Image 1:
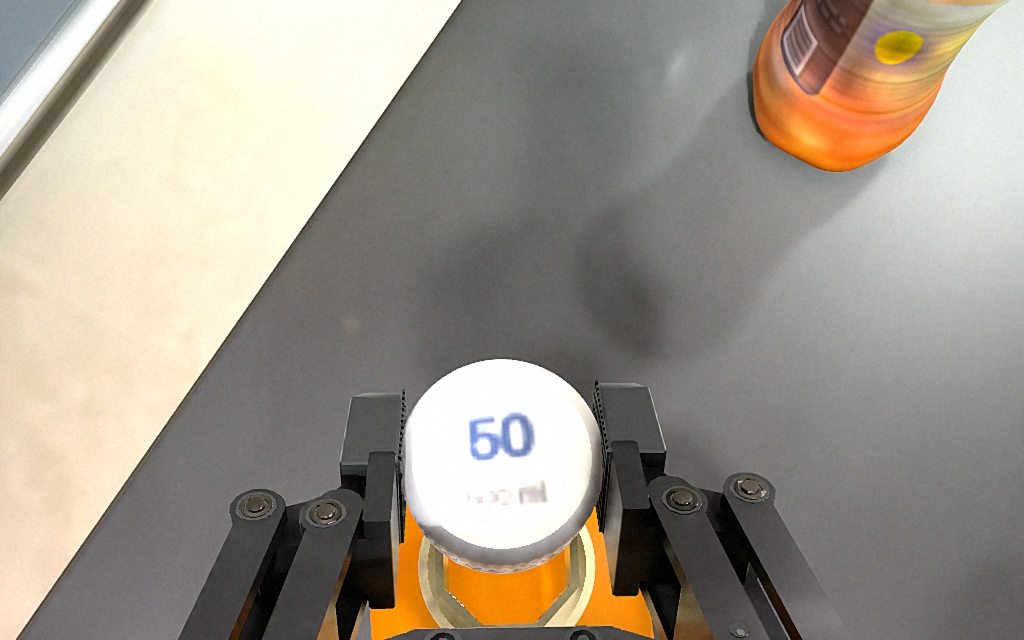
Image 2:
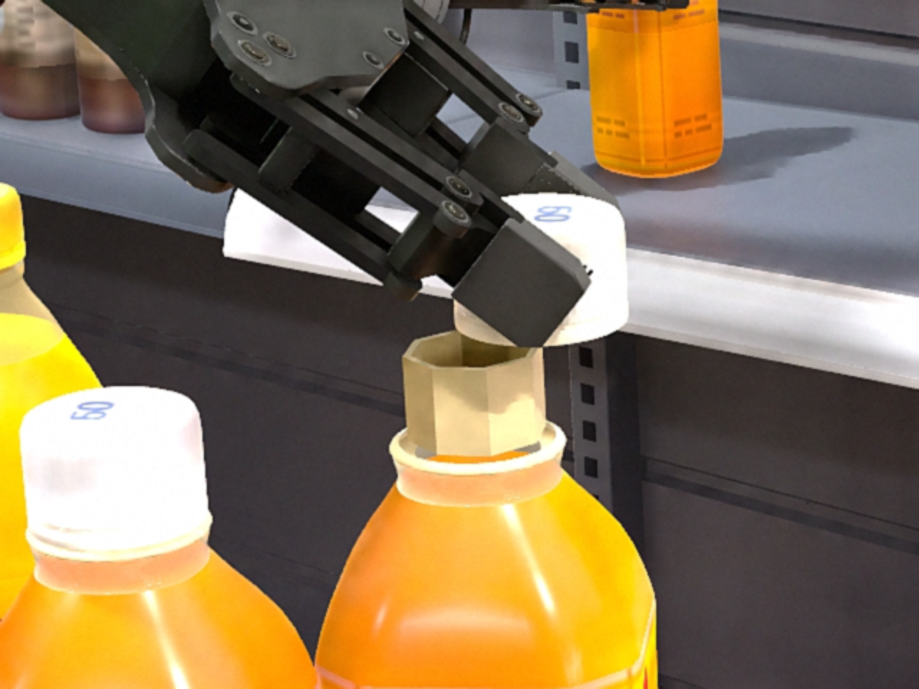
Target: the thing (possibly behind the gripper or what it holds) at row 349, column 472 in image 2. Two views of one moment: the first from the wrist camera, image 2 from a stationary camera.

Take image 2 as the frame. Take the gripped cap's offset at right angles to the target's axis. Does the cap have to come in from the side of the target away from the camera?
No

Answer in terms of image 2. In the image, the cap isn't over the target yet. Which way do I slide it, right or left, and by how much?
Left, 13 mm

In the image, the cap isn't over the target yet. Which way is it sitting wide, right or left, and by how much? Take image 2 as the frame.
Right, 13 mm

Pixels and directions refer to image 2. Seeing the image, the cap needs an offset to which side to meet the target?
The left
